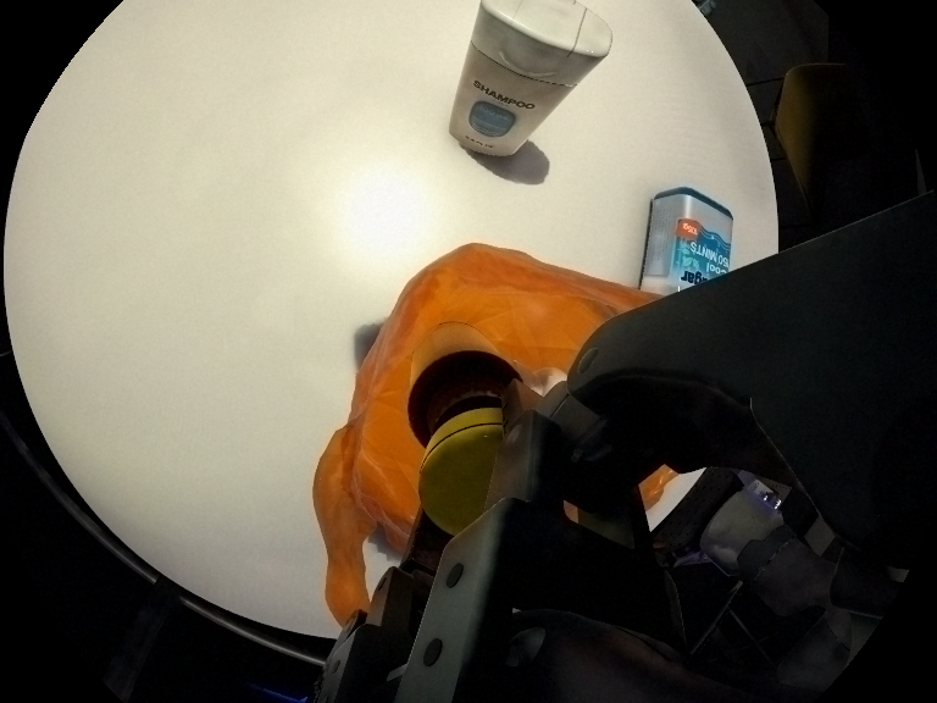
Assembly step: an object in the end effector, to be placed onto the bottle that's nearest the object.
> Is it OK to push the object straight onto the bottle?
No. Swing the object's rear end 8° right, pivoting on its leading end. Move the object 2.0 mm toward the camera. Then slide it straight on.

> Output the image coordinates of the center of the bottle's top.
(480, 440)

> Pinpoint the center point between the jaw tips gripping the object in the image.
(492, 455)

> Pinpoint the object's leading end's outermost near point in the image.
(468, 410)

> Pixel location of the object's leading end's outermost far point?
(505, 511)

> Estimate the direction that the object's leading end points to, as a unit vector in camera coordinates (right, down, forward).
[0.00, -0.25, 0.97]

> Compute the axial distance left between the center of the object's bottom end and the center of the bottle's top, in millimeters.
13.6 mm

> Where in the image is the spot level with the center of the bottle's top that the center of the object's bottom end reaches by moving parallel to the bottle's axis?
(481, 445)
